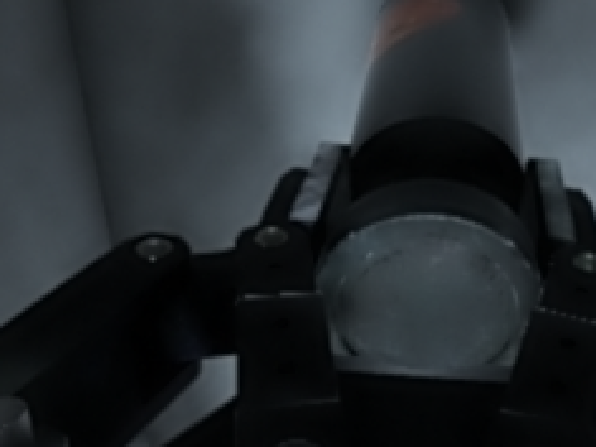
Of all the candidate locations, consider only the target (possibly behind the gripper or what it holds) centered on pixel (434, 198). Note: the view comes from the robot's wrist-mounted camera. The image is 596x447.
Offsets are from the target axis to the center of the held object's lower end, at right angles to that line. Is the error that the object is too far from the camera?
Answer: No

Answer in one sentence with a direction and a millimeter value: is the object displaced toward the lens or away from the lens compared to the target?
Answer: It is displaced 2 mm toward the lens.

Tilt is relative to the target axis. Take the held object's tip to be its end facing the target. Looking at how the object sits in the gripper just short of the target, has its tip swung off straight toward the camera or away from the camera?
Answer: Its tip has swung 3.7° away from the camera.
